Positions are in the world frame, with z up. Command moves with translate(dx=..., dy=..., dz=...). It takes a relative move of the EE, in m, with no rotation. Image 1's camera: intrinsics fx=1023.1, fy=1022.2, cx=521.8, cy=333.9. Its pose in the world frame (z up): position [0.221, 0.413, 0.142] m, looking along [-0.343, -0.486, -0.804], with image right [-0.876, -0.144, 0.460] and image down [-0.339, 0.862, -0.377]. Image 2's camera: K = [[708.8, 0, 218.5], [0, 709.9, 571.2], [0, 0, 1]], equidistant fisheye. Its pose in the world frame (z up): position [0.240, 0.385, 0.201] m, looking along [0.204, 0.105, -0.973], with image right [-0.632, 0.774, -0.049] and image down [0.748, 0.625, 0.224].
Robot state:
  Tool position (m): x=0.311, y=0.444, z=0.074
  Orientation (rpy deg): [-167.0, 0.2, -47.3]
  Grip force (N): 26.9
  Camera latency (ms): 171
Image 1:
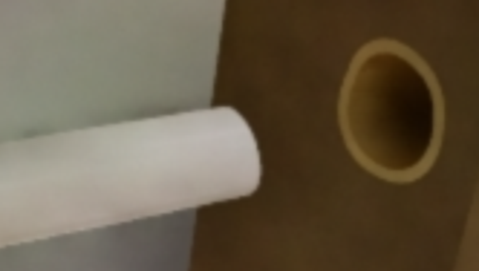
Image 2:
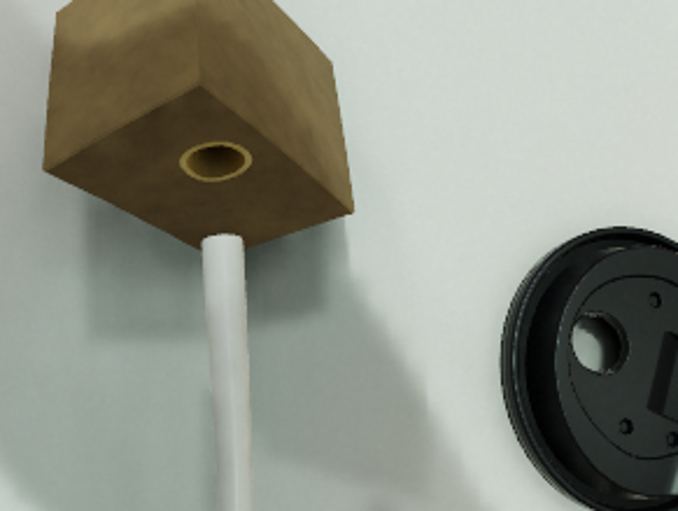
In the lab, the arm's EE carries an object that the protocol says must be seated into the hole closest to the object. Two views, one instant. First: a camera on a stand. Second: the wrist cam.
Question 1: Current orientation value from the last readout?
[-167.0, 0.2, -47.3]
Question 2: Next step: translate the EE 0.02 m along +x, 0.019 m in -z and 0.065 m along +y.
translate(dx=0.020, dy=0.065, dz=-0.019)
